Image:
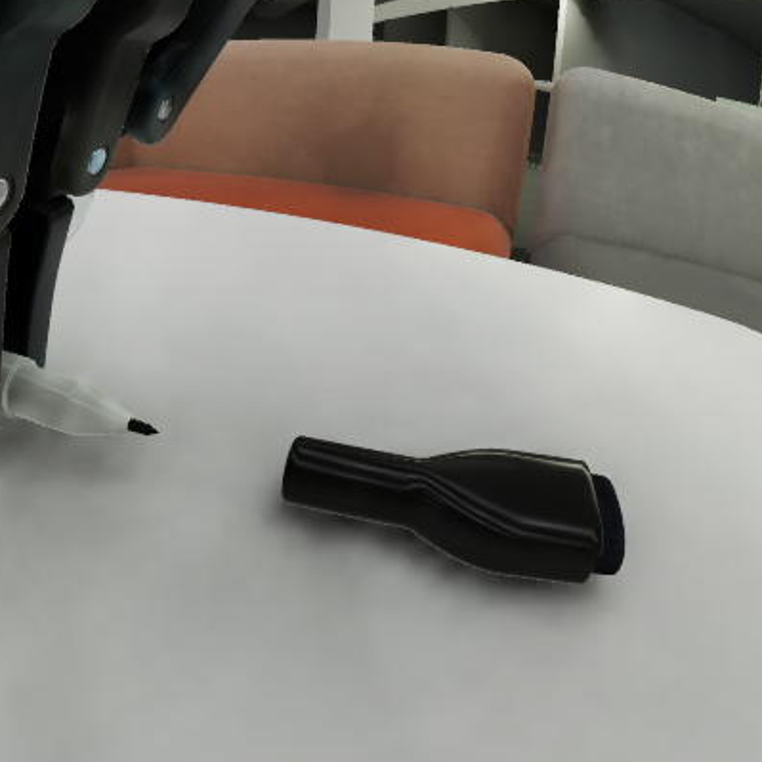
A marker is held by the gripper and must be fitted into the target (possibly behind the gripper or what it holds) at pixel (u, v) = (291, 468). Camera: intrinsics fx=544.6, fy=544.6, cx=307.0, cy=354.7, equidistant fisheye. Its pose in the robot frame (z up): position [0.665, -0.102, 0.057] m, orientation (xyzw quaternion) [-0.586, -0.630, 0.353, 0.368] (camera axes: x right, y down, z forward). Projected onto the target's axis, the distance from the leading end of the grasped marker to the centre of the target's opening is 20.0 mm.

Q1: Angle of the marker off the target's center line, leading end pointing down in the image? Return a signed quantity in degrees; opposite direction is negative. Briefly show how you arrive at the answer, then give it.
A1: Leading end at [159, 433]
20 mm back along its center line: [49, 398]
If it were straight, that would be at [56, 405]
The difference has a component of 5.0 px up in the image
At about 6.13 px/mm, that's 5.0 / 6.13 = 0.8 mm
Its back end leans asin(0.8 / 20) = 2° that way, so its leading end points down in the image
Final answer: 2
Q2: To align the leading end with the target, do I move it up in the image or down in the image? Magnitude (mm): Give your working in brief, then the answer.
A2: Leading end at [159, 433], target at [291, 468]
Gap along the axis ≈ 20.0 mm
Pushed straight in, it lands at [287, 463]
Its miss has a component of 4.9 px up in the image
Scale that way ≈ 7.03 px/mm
Offset = 4.9 / 7.03 = 0.7 mm
Final answer: 0.7 mm down
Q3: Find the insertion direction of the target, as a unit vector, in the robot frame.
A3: [0.22, 0.98, 0.01]
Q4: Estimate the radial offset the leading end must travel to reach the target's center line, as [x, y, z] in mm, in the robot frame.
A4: [-2.0, 0.5, -2.7]
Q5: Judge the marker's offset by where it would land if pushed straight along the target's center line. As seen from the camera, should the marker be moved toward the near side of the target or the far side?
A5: far
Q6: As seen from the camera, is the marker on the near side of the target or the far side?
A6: near
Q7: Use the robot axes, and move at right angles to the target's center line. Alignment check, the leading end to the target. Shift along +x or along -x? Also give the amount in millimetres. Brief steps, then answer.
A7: Move down in the image ≈ 0.7 mm, along [0.65, -0.14, -0.75]
Move farther from the camera ≈ 3.3 mm, along [-0.73, 0.17, -0.66]
x: 0.7 × 0.65 + 3.3 × -0.73 = -2.0 mm
Final answer: 2.0 mm -x
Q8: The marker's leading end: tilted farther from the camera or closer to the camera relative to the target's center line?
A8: farther
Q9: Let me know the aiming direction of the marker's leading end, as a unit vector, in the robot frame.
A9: [0.15, 0.98, -0.11]
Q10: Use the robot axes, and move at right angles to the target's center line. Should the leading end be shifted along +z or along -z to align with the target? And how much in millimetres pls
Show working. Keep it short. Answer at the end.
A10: Move down in the image ≈ 0.7 mm, along [0.65, -0.14, -0.75]
Move farther from the camera ≈ 3.3 mm, along [-0.73, 0.17, -0.66]
z: 0.7 × -0.75 + 3.3 × -0.66 = -2.7 mm
Final answer: 2.7 mm -z
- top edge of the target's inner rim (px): [297, 439]
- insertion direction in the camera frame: [0.96, 0.16, -0.21]
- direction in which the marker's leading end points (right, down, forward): [0.97, 0.23, -0.10]
